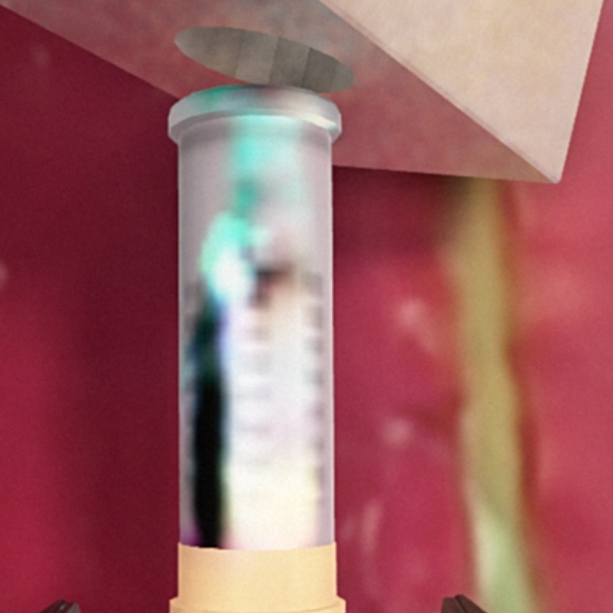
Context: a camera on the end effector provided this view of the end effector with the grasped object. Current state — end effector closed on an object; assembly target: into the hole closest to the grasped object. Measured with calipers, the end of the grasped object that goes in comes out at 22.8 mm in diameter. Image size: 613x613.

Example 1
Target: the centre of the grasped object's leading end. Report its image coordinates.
[254, 109]

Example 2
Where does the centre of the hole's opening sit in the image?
[264, 61]

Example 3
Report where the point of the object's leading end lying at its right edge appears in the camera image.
[340, 111]

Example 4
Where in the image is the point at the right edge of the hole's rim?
[355, 84]

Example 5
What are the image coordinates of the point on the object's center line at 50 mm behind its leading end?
[256, 480]

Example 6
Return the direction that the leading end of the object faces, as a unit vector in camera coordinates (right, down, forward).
[-0.01, -1.00, 0.03]

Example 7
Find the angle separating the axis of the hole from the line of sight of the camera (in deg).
75°

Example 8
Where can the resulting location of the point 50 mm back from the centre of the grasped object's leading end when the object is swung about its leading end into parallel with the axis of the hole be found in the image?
[173, 469]

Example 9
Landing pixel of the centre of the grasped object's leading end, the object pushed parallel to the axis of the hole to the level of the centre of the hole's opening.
[262, 73]

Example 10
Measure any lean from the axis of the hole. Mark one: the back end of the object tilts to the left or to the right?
right

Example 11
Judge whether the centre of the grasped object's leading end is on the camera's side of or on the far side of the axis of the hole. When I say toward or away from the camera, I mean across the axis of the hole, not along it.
far side

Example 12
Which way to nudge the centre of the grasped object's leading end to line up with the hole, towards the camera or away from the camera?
towards

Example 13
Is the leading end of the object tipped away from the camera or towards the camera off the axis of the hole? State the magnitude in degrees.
away, 5°
